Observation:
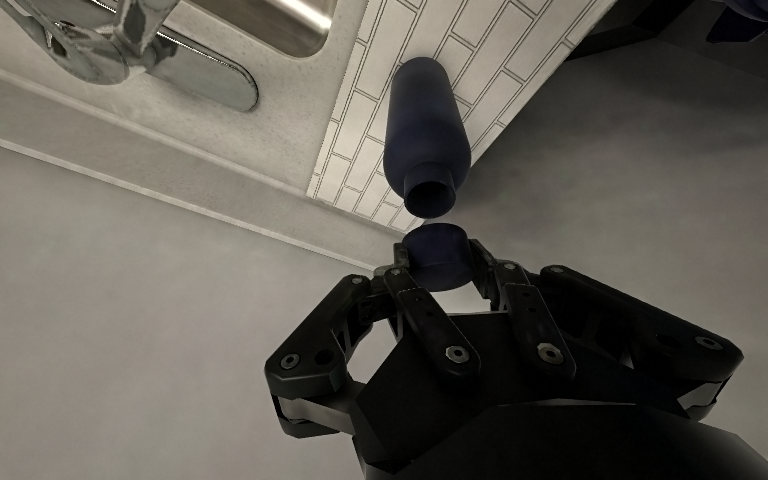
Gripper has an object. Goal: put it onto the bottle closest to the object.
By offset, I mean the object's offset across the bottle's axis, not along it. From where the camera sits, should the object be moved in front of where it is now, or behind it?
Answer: in front
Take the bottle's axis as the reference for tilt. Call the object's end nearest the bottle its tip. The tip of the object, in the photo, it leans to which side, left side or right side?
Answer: left
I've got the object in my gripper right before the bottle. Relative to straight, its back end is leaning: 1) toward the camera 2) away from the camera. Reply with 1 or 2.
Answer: 2
